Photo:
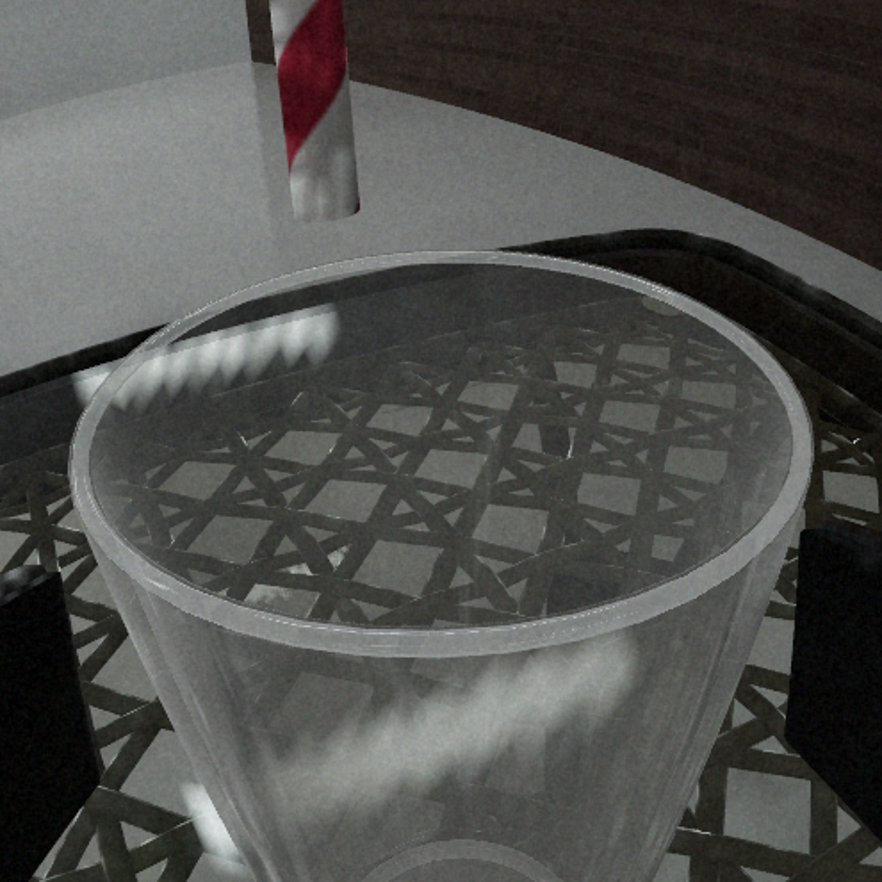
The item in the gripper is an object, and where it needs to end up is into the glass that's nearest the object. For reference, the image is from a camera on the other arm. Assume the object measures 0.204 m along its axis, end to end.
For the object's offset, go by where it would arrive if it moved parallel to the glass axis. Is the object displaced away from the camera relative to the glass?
Yes
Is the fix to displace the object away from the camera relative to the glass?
No
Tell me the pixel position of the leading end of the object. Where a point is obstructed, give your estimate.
(327, 212)
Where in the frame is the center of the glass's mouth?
(437, 369)
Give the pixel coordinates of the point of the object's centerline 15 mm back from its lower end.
(312, 66)
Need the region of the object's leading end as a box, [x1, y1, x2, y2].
[294, 202, 360, 222]
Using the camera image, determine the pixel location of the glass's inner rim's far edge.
(413, 254)
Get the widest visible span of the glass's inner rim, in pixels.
699 px
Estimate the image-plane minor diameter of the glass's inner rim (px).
368 px
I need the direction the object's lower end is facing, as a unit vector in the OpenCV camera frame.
[0.04, 0.71, 0.70]
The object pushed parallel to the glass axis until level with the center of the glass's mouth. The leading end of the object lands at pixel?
(333, 271)
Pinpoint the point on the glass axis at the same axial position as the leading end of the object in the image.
(434, 292)
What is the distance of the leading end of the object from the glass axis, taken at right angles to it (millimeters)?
25.5 mm
